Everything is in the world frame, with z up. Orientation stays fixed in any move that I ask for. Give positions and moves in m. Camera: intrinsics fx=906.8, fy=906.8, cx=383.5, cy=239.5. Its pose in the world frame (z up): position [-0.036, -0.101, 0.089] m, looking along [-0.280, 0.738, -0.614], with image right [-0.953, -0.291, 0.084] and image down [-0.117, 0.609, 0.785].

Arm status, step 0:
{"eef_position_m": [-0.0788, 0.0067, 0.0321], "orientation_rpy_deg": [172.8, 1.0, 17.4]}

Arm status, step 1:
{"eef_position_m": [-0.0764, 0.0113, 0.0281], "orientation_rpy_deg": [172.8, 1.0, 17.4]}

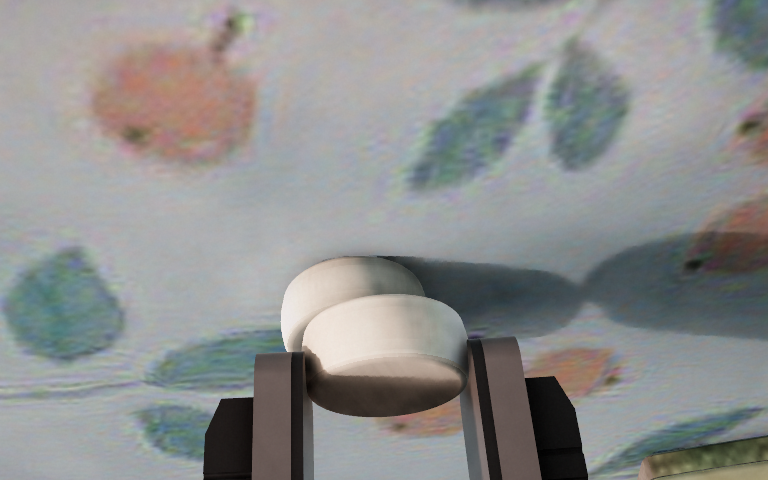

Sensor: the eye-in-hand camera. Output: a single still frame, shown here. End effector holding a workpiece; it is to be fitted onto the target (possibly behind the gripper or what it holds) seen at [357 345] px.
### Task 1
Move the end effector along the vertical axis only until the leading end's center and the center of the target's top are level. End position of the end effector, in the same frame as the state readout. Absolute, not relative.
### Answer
[-0.0764, 0.0113, 0.0228]

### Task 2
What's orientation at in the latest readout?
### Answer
[172.8, 1.0, 17.4]

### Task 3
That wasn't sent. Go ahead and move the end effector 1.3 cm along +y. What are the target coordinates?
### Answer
[-0.0764, 0.0243, 0.0281]

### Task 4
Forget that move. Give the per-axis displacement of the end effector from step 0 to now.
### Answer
[0.0024, 0.0046, -0.0040]
